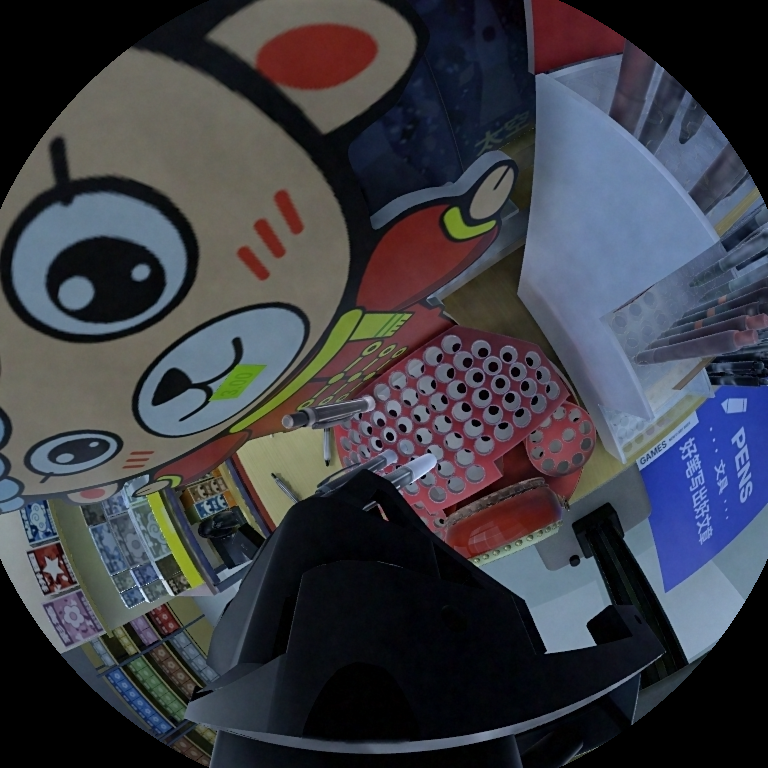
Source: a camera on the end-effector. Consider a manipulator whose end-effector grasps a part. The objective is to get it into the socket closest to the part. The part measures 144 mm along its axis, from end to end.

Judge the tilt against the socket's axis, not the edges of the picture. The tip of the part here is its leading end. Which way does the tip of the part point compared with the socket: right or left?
Right
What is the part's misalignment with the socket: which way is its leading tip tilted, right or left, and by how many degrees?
Right, 5 degrees
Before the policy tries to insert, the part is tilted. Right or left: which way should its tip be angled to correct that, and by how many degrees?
Left, 5 degrees
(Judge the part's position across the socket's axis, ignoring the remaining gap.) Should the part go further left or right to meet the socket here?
left
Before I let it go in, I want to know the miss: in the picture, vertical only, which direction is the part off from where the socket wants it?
Down
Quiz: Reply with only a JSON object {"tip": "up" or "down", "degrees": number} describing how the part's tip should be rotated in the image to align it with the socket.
{"tip": "up", "degrees": 6}
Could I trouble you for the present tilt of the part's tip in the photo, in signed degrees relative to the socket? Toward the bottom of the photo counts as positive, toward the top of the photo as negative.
+6°
